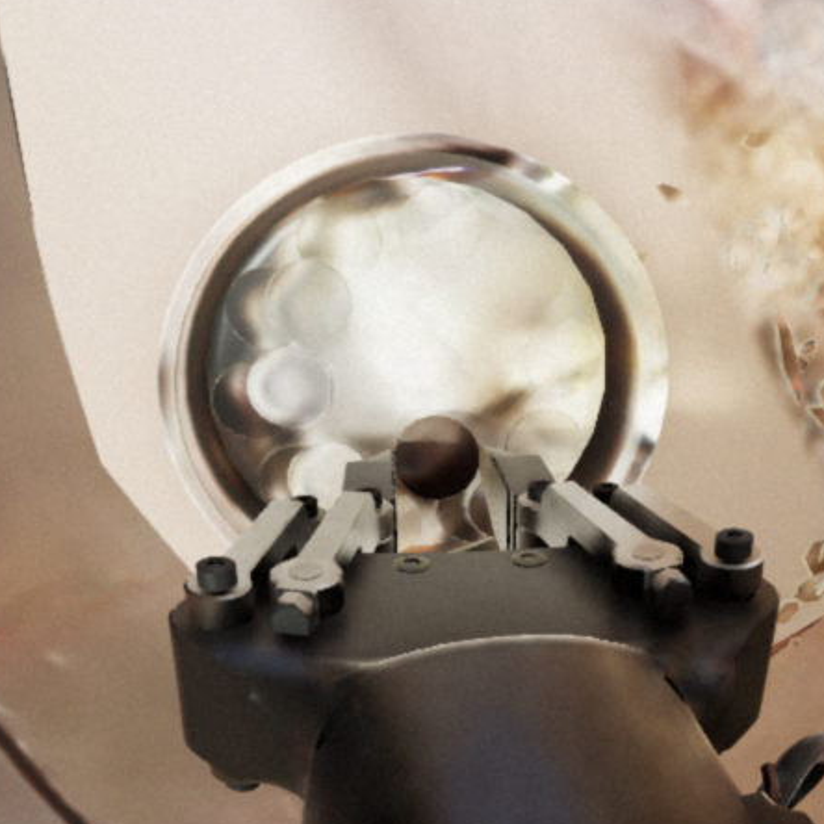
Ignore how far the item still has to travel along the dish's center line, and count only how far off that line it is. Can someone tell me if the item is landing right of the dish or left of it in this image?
It's landing right of it.
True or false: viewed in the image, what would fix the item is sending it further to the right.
False
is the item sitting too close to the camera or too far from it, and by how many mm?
too far from the camera, 18.1 mm
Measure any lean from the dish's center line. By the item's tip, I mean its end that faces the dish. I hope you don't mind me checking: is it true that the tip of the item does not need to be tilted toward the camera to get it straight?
No
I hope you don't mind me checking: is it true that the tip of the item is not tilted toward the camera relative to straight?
Yes
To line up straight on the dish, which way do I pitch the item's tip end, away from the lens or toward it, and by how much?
Toward the lens, 10°
